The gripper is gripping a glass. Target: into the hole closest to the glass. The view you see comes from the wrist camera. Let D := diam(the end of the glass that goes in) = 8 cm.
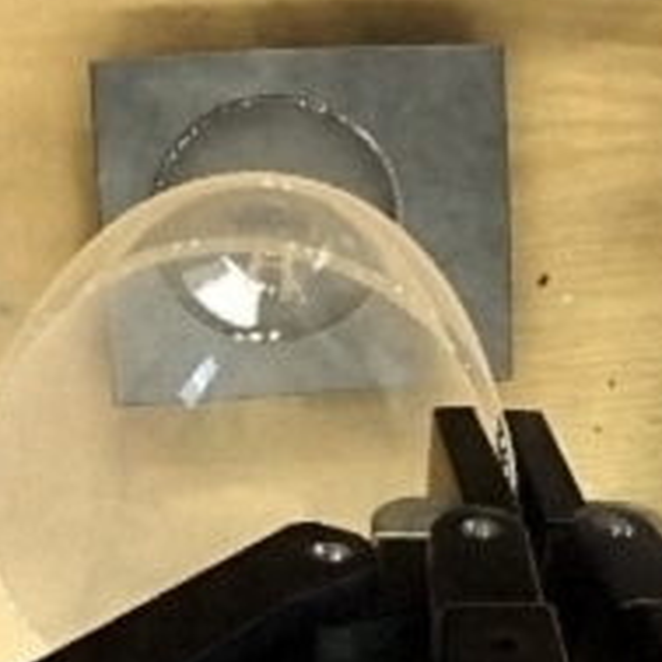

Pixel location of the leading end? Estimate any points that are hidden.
(277, 221)
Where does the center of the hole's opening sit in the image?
(274, 219)
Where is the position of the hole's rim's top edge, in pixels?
(274, 95)
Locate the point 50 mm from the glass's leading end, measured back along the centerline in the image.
(272, 257)
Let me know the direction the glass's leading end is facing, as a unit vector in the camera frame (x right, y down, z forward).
[0.04, -0.32, 0.95]
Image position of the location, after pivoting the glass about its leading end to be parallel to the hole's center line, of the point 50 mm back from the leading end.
(293, 234)
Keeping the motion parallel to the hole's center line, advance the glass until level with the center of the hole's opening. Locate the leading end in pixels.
(273, 218)
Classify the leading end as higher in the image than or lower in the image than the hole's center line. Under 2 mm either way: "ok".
ok
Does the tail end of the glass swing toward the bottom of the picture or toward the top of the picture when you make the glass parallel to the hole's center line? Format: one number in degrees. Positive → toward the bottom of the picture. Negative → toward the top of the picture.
-7.3
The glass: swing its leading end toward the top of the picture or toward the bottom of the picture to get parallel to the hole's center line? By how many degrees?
Down, 7.3°
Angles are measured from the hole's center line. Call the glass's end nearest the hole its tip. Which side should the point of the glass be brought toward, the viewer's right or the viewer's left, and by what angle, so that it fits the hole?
The viewer's left, 6.6°
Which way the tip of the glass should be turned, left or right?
It should be turned to the left.
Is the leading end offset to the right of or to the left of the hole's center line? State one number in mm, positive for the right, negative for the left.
-0.1
